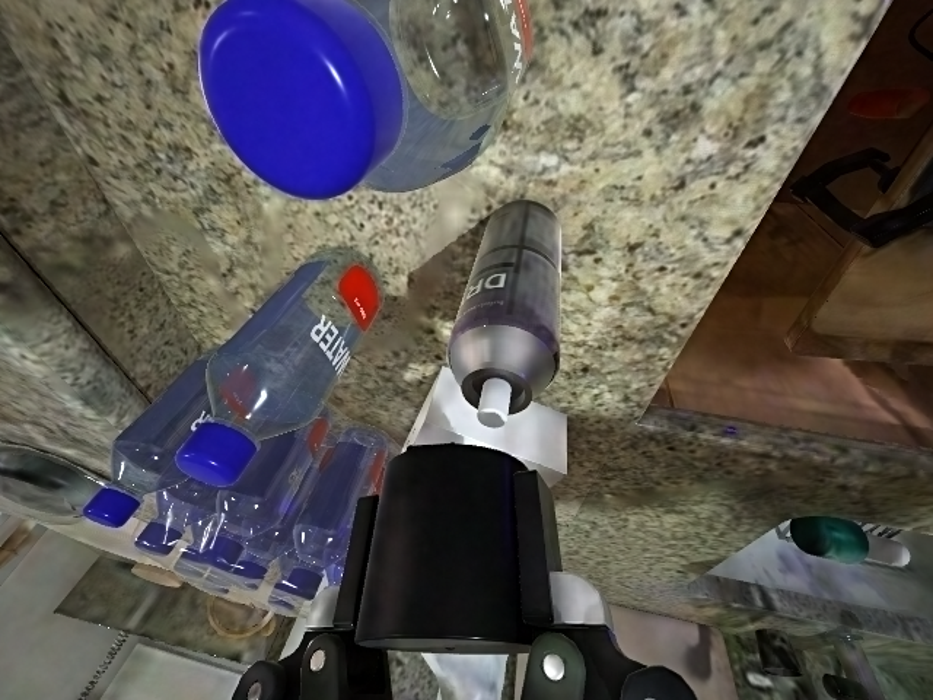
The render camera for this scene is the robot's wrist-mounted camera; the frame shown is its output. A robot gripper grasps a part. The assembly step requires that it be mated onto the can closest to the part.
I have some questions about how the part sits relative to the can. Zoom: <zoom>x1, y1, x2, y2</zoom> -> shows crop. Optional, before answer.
<zoom>350, 330, 630, 610</zoom>
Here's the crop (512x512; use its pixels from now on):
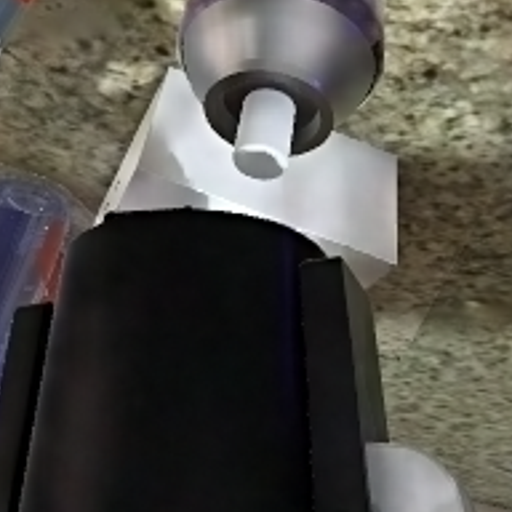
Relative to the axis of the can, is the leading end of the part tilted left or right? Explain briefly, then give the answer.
Leading end at [196, 271]
30 mm back along its center line: [189, 448]
If it were straight, that would be at [159, 440]
The difference has a component of 31.0 px right
At about 6.11 px/mm, that's 31.0 / 6.11 = 5.1 mm
Its rear end leans asin(5.1 / 30) = 10° that way, so its leading end points left
Answer: left
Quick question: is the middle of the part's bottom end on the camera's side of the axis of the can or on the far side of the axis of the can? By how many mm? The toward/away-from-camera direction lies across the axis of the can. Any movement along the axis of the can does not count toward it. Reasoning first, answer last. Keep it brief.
Leading end at [196, 271], can at [259, 166]
Gap along the axis ≈ 24.1 mm
Pushed straight on, it lands at [219, 170]
Its miss has a component of 12.4 px away from the camera
Scale that way ≈ 2.72 px/mm
Offset = 12.4 / 2.72 = 4.6 mm
Answer: far side, 4.6 mm
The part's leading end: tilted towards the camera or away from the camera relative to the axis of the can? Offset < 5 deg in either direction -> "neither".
neither
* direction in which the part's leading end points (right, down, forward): [0.02, -0.75, 0.67]
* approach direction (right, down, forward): [0.19, -0.68, 0.71]
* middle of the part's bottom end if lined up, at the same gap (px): [241, 269]
